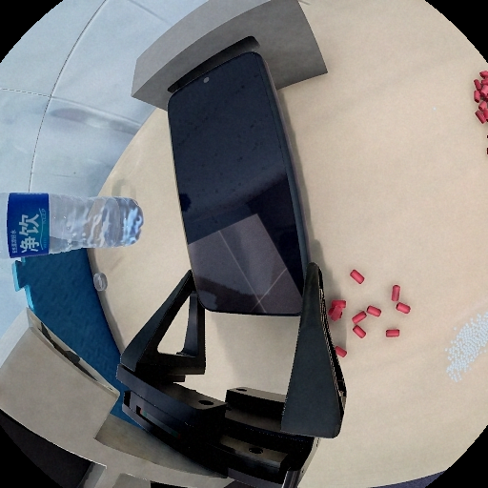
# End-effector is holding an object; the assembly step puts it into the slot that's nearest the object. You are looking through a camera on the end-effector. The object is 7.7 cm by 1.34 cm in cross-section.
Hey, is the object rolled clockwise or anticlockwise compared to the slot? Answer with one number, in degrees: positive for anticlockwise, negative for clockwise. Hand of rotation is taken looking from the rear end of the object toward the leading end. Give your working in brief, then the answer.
Across its leading end, its midline runs from (175, 96) to (254, 53)
Matched to the slot, that would run from (176, 97) to (253, 53)
So it's rolled about 1° clockwise
Answer: -1

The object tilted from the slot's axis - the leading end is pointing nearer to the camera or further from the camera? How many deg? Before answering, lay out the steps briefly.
If it were straight, the object would be seen about 42° from end-on
It's seen about 49° from end-on
Its rear end leans 49 - 42 = 7° further from the camera, so its leading end points nearer to the camera
Answer: 7 deg nearer

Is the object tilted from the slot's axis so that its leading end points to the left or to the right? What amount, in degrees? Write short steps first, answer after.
Leading end at (210, 74)
50 mm back along its center line: (221, 134)
If it were straight, that would be at (218, 130)
The difference has a component of 1.7 px to the right
At about 1.7 px/mm, that's 1.7 / 1.7 = 1.0 mm
Its rear end leans asin(1.0 / 50) = 1° that way, so its leading end points to the left
Answer: 1 deg left
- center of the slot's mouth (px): (209, 66)
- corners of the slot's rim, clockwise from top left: (165, 89), (251, 34), (262, 47), (178, 96)
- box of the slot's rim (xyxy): [165, 34, 262, 96]
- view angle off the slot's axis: 40 deg
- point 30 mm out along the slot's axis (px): (213, 94)
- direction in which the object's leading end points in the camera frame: [-0.18, -0.98, -0.10]
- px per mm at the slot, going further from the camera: 1.0
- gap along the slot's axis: 10.5 mm
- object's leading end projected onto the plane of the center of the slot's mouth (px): (209, 66)
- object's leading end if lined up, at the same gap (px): (210, 75)
